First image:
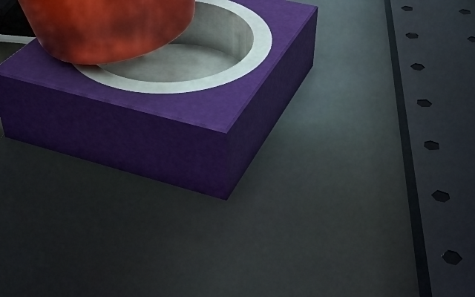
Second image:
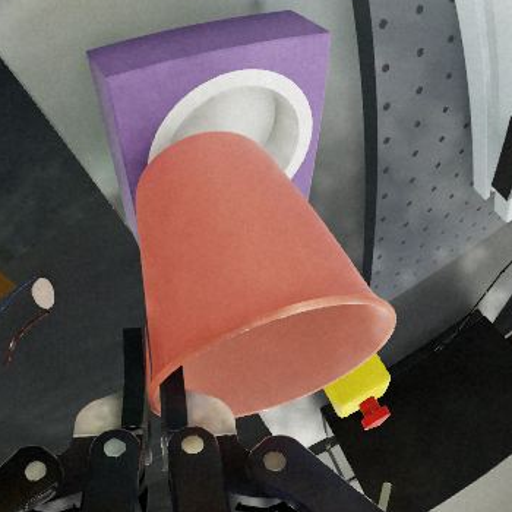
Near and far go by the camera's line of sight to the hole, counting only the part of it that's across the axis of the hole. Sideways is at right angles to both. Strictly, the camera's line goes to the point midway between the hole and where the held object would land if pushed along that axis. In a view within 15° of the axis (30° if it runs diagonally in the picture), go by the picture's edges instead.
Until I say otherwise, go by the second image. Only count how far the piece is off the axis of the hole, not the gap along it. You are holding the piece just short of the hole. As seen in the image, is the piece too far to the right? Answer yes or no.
No

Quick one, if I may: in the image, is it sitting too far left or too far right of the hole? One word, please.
left

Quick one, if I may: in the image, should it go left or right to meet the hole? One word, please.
right

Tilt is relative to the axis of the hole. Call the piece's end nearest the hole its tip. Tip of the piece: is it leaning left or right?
Right.

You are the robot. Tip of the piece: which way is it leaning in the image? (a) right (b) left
a
